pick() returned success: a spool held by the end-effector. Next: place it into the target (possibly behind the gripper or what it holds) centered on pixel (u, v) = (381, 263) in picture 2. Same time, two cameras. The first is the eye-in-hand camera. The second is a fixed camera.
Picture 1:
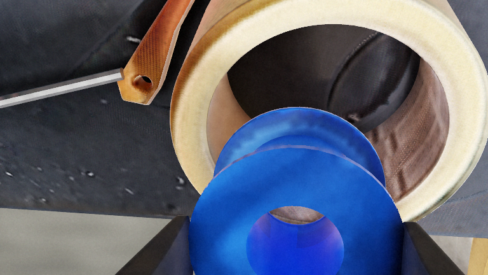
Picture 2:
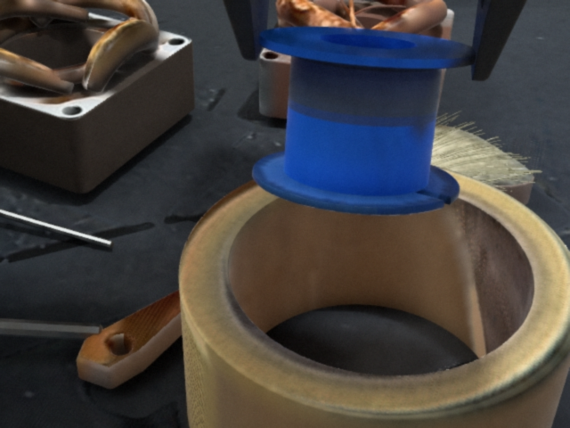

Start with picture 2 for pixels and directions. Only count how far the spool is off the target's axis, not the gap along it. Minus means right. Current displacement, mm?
8.5 mm
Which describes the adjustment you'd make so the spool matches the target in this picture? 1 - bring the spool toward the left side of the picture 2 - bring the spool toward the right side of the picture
2
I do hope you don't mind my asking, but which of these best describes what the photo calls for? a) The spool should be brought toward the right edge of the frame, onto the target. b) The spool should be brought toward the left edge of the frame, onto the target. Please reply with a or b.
a
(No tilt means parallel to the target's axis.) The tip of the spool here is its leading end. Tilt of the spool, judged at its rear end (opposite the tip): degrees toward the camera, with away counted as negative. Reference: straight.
-17.2°
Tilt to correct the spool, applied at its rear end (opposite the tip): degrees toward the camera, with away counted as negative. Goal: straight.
17.2°
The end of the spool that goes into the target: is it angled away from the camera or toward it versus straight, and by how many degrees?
Toward the camera, 17.2°
